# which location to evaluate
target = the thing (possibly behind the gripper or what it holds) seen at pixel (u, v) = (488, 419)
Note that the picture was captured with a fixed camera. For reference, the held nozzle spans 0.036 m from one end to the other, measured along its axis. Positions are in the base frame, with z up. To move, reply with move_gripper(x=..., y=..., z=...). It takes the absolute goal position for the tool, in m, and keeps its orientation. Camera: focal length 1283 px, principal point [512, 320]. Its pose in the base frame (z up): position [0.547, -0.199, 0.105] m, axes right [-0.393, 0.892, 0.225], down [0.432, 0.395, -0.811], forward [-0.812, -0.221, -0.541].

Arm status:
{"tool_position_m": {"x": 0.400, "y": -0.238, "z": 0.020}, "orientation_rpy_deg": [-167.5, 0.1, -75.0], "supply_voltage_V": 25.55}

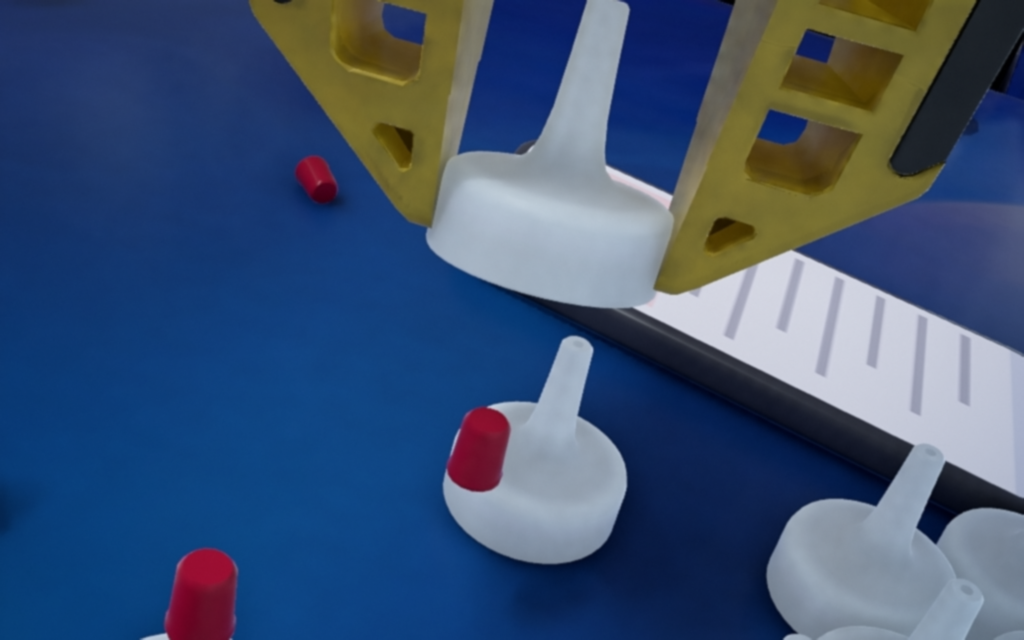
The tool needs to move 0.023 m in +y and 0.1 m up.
move_gripper(x=0.400, y=-0.215, z=0.120)
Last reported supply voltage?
25.55 V
